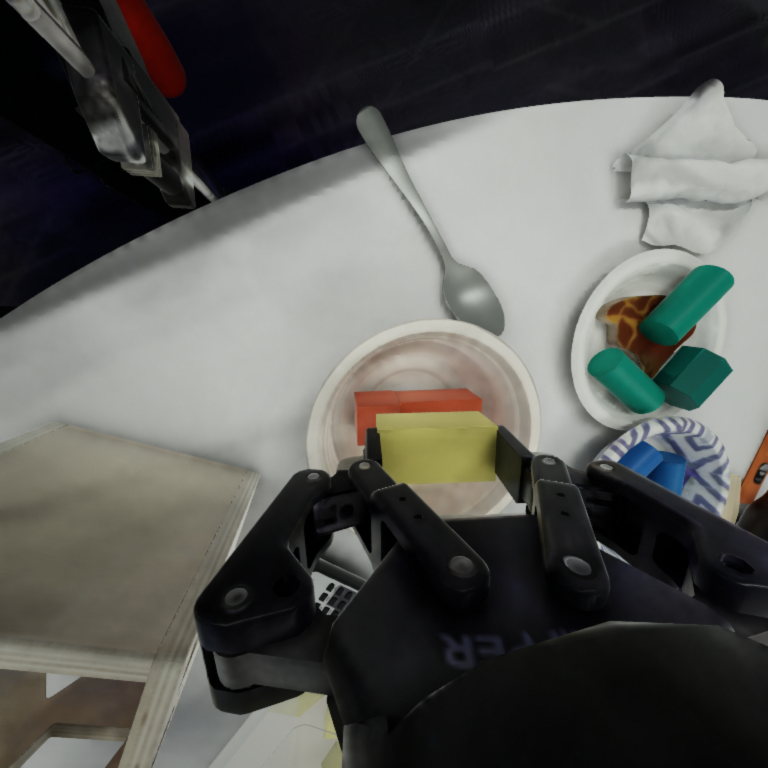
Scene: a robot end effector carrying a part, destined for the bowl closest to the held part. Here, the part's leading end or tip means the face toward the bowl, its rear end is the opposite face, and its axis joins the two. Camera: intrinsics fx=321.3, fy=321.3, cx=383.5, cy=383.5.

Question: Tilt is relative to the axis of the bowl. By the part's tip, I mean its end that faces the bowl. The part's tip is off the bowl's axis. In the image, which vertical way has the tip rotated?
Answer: Down
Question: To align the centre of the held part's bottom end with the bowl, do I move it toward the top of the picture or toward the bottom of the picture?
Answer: down
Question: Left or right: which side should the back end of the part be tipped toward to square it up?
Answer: Right
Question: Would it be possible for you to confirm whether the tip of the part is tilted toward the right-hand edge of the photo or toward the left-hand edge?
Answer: It is tilted toward the right-hand edge.
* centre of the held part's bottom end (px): [427, 436]
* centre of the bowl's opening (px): [431, 442]
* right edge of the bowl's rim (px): [530, 435]
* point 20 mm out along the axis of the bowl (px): [442, 456]
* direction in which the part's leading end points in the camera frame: [-0.05, -0.18, 0.98]
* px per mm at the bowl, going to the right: 1.5
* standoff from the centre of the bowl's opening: 1.4 cm
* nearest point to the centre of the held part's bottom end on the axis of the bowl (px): [438, 451]
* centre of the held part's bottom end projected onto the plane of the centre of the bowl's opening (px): [420, 427]
